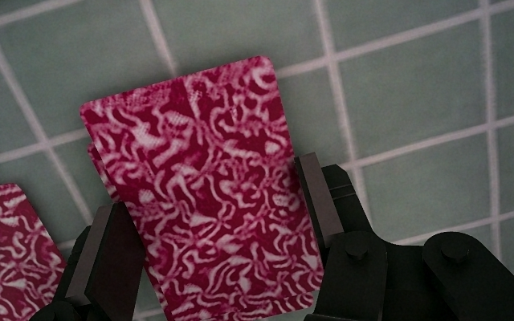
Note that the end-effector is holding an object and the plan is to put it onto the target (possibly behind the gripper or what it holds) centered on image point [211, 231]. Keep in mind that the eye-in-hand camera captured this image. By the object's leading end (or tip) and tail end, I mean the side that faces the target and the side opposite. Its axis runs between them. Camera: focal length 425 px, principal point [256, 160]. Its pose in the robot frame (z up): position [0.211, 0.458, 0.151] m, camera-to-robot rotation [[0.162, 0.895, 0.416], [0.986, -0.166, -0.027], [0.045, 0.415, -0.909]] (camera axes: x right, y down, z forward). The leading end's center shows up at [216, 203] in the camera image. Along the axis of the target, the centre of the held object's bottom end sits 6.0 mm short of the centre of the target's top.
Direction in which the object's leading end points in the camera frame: [-0.05, -0.42, 0.91]
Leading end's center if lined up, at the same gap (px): [211, 241]
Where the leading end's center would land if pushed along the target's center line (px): [217, 194]
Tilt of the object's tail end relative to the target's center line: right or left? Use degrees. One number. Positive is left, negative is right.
-1
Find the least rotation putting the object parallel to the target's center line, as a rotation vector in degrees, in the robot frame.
[1, 0, 0]
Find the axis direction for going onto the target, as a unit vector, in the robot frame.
[0.00, 0.00, -1.00]
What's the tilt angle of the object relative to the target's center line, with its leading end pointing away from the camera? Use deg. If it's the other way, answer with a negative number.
0
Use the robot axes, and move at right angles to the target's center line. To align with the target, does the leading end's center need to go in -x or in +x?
+x
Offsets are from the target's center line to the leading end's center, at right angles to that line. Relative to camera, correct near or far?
Far
